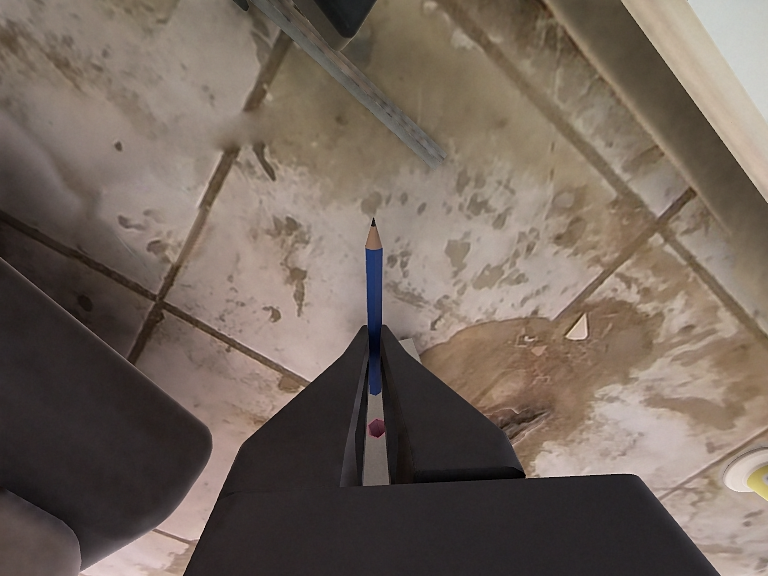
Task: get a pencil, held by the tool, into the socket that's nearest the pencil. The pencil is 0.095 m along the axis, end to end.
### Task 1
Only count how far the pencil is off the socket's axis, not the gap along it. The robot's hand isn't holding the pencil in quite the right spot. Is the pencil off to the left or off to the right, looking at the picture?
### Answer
It's off to the right.
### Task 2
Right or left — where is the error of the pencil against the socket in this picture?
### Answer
Right
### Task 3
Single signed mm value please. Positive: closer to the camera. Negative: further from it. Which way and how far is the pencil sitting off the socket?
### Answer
-1
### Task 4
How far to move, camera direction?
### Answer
1 mm toward the camera.
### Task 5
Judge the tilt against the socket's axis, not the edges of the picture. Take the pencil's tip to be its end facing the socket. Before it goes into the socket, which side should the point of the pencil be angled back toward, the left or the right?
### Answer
It should be angled back toward the right.
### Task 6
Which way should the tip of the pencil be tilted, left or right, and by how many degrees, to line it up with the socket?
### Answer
Right, 10 degrees
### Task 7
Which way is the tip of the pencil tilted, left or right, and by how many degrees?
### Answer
Left, 10 degrees
